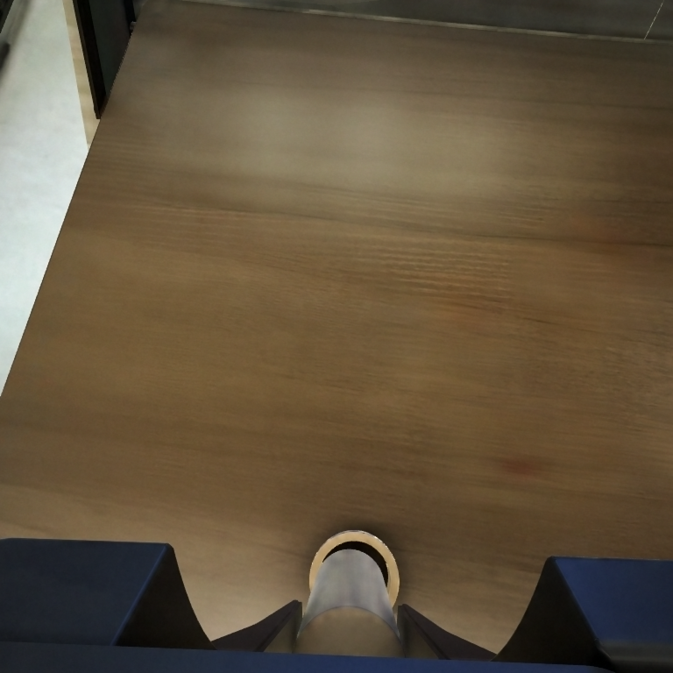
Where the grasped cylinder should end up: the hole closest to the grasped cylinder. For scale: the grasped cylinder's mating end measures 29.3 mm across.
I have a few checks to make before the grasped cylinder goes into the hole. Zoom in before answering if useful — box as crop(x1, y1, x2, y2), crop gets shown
crop(280, 493, 460, 673)
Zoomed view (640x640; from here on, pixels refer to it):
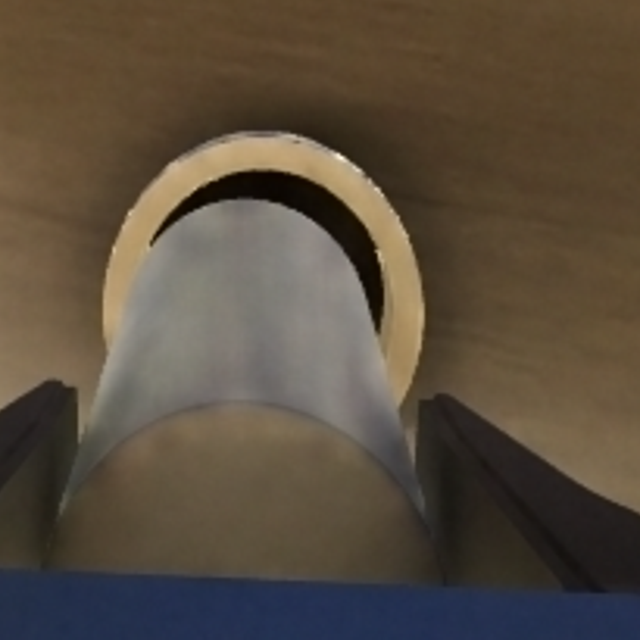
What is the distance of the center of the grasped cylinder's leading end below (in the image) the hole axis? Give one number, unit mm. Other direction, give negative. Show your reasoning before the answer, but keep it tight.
Leading end at [246, 330], hole at [262, 308]
Gap along the axis ≈ 14.7 mm
Pushed straight in, it lands at [246, 311]
Its miss has a component of 3.2 px down in the image
Scale that way ≈ 8.75 px/mm
Offset = 3.2 / 8.75 = 0.4 mm
=> 0.4
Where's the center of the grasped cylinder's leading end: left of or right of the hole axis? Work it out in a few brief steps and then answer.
Leading end at [246, 330], hole at [262, 308]
Gap along the axis ≈ 14.7 mm
Pushed straight in, it lands at [246, 311]
Its miss has a component of 16.4 px left
Scale that way ≈ 7.92 px/mm
Offset = 16.4 / 7.92 = 2.1 mm
=> left
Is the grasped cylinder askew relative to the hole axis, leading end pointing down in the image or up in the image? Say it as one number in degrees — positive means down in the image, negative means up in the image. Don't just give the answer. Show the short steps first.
Leading end at [246, 330]
50 mm back along its center line: [246, 464]
If it were straight, that would be at [246, 419]
The difference has a component of 45.9 px down in the image
At about 12.38 px/mm, that's 45.9 / 12.38 = 3.7 mm
Its back end leans asin(3.7 / 50) = 4° that way, so its leading end points up in the image
=> -4
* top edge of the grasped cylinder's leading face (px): [245, 197]
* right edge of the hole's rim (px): [392, 309]
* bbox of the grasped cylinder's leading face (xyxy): [123, 197, 370, 468]
